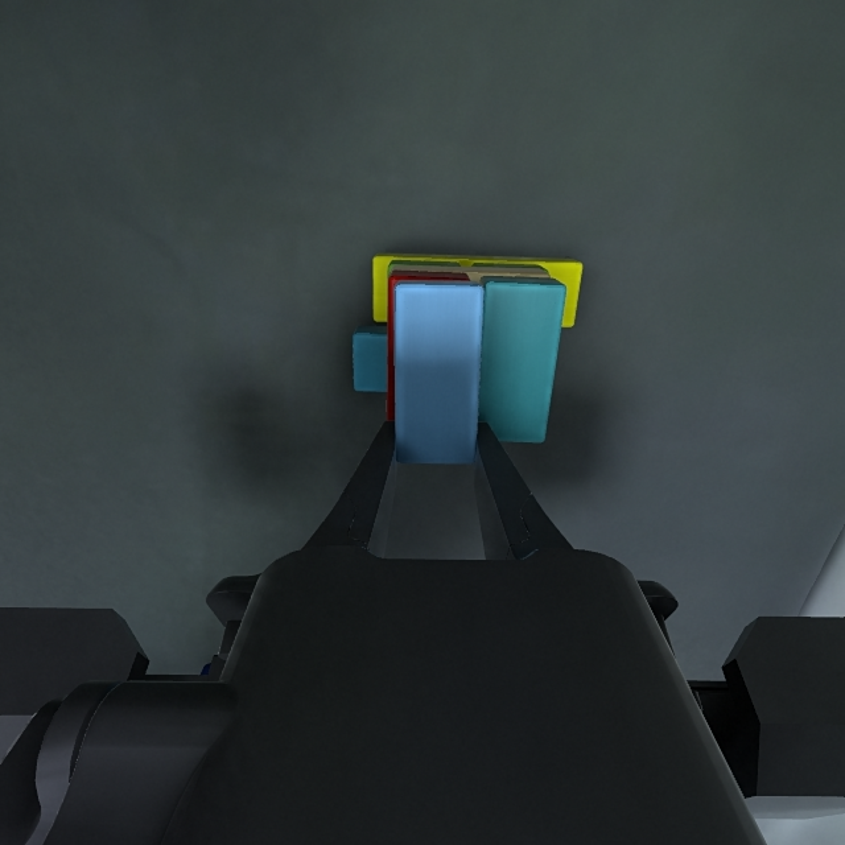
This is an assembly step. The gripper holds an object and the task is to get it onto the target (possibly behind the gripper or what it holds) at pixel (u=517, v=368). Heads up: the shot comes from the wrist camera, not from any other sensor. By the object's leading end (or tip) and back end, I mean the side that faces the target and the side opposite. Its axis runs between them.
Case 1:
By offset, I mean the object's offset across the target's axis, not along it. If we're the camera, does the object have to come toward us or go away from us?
away from us
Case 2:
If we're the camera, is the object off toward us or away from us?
toward us
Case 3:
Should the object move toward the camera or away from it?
away
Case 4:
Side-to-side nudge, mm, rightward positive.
25.4 mm
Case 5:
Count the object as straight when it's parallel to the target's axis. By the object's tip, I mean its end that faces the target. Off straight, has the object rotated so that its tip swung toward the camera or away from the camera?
Away from the camera
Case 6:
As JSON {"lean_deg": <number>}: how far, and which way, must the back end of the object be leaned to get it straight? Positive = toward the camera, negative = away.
{"lean_deg": -4}
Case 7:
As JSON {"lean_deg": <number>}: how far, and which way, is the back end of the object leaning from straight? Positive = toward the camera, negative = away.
{"lean_deg": 4}
